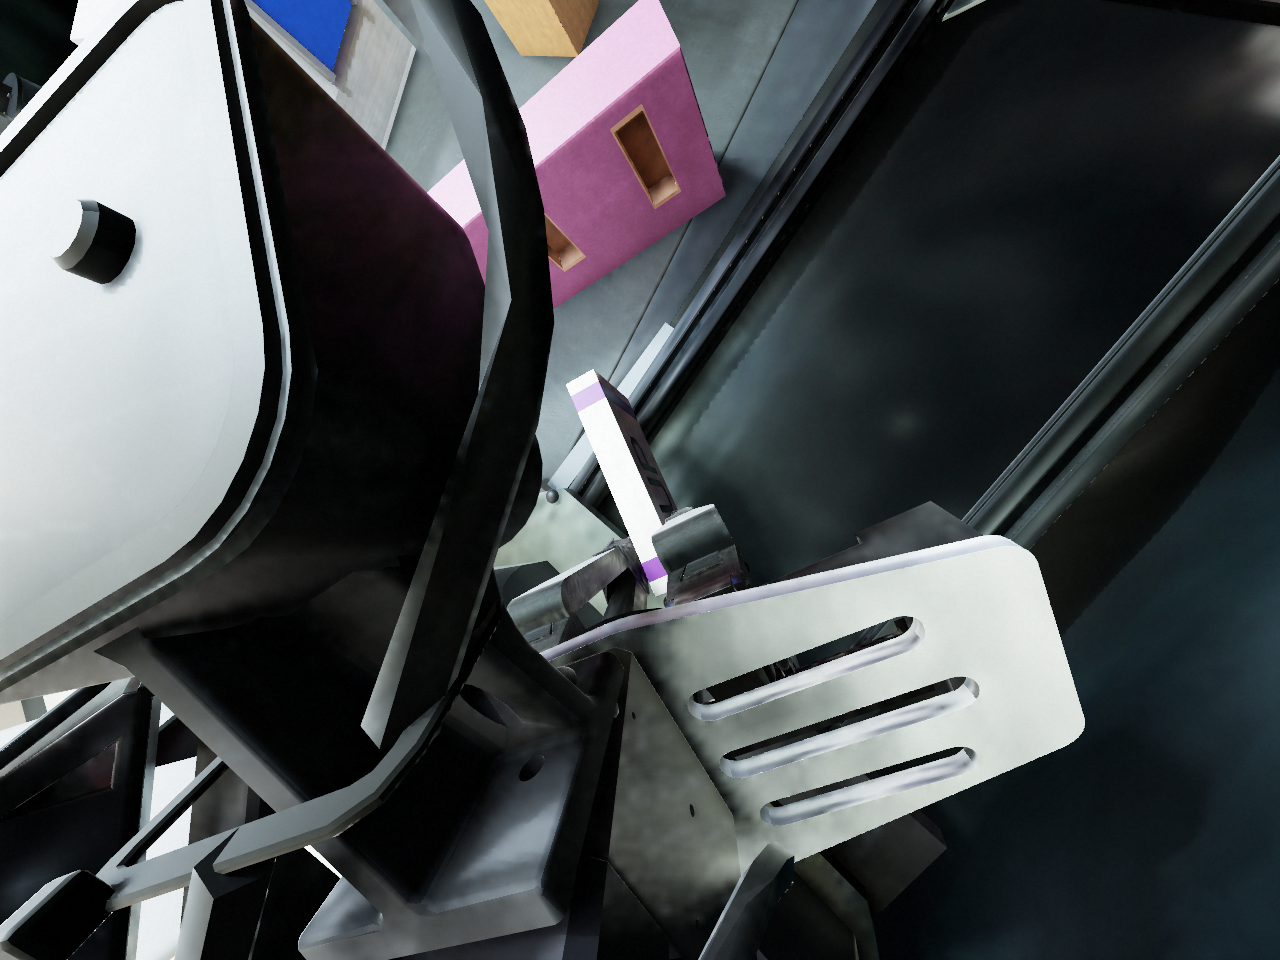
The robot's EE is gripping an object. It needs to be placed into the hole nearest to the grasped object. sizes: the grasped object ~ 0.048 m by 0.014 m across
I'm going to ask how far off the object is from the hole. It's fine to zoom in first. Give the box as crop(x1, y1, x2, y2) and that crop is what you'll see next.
crop(300, 40, 840, 580)
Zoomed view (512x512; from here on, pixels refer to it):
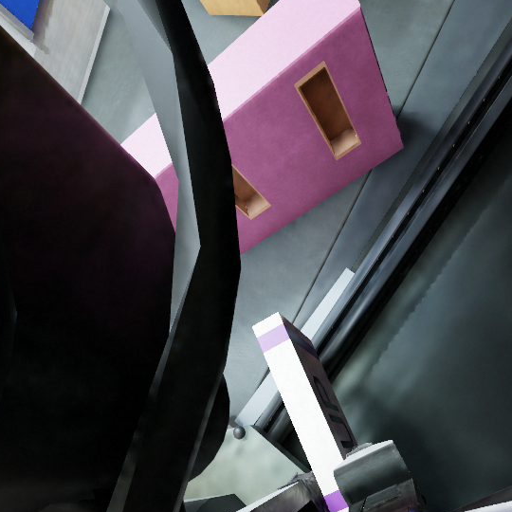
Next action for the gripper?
Tilt the object's back end 5° to the left, pivoting on its leading end. Twist it 8° anticlockwise, as seen from its back end. Shift the object 7.5 mm away from the viewer. Then slide it straight in.
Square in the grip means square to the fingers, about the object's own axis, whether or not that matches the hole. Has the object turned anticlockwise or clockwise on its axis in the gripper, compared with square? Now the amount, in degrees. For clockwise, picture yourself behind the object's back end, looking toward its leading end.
0°
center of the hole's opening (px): (235, 187)
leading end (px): (284, 333)
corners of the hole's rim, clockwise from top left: (196, 168), (218, 151), (268, 204), (249, 217)
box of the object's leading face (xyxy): [251, 311, 310, 351]
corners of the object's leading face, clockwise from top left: (251, 326), (278, 311), (310, 339), (289, 351)
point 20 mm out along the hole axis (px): (245, 216)
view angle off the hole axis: 47°
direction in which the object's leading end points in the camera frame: [-0.39, -0.90, 0.18]
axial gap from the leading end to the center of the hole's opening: 98.2 mm
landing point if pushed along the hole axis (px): (231, 177)
